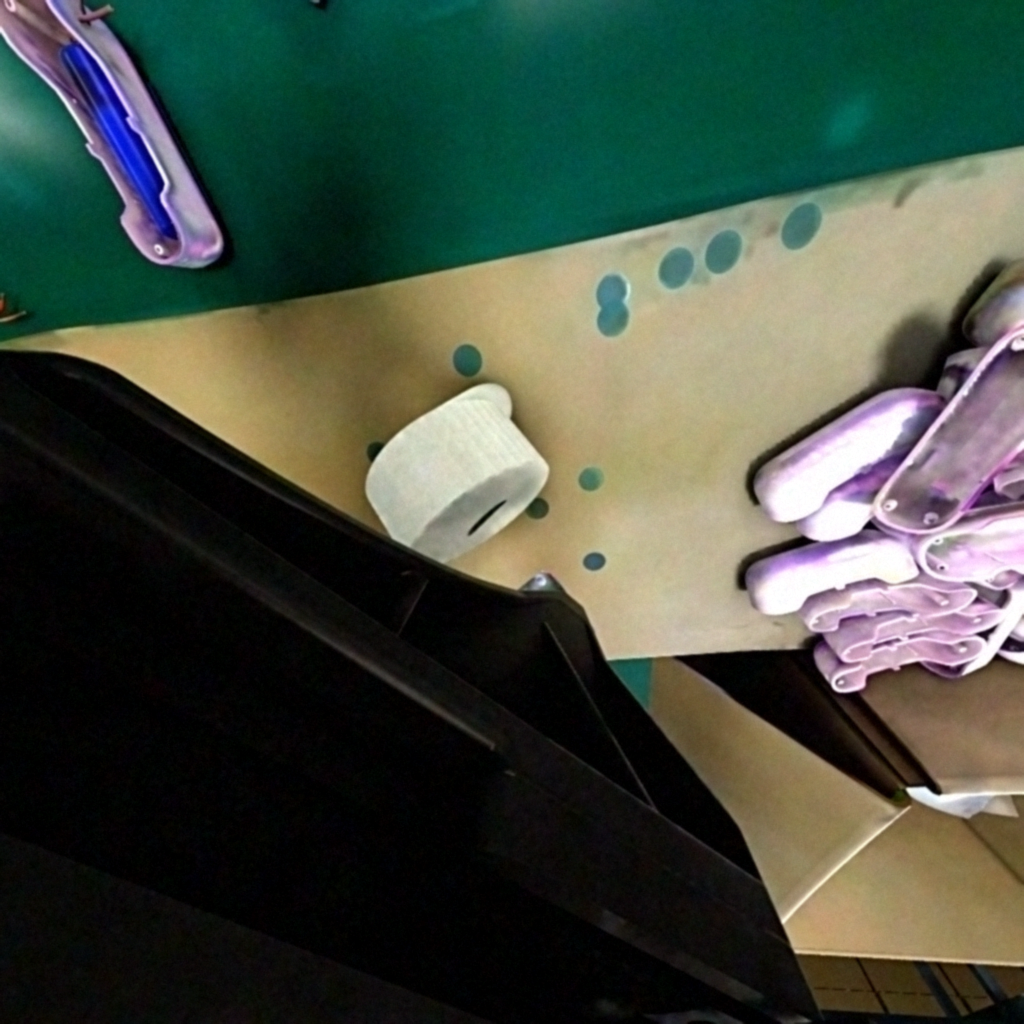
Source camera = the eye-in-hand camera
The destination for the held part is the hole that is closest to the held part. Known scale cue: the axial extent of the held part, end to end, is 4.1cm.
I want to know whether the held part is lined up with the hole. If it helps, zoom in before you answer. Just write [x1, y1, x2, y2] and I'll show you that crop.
[420, 460, 570, 610]
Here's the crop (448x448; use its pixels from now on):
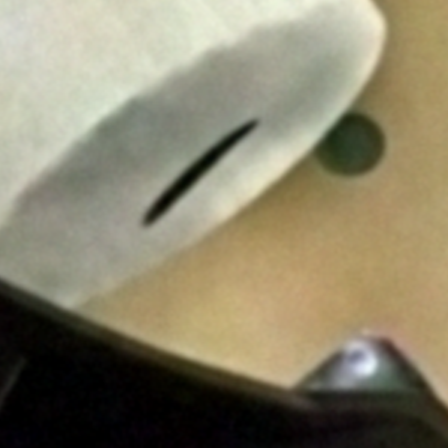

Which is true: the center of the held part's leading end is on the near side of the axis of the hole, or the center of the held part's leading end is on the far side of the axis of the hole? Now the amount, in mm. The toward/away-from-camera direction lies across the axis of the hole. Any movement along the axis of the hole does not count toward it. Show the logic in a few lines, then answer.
Leading end at (321, 363), hole at (191, 176)
Gap along the axis ≈ 32.9 mm
Pushed straight in, it lands at (184, 172)
Its miss has a component of 7.3 px to the near side
Scale that way ≈ 1.99 px/mm
Offset = 7.3 / 1.99 = 3.7 mm
=> near side, 3.7 mm
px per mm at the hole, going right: 6.8
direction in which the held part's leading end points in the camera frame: [-0.59, -0.77, 0.23]
